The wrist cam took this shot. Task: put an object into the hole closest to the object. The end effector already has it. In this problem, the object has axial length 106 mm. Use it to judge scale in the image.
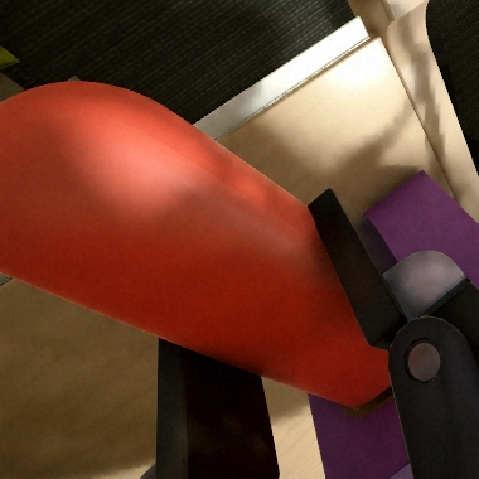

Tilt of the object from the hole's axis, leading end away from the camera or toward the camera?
Toward
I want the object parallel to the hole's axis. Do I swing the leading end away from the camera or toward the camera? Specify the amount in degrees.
Away, 4°
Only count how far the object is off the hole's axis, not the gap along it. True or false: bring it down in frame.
False
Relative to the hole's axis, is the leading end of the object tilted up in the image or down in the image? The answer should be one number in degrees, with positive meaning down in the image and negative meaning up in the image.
-4
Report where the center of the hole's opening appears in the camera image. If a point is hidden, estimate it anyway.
(395, 353)
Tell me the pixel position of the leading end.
(389, 351)
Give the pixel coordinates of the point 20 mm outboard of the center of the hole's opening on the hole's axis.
(367, 332)
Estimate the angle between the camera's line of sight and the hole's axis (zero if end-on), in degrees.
31°
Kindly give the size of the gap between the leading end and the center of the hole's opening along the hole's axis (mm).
3.9 mm
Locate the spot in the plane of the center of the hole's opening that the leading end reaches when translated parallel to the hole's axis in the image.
(394, 354)
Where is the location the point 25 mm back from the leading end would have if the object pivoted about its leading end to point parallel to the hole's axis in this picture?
(350, 323)
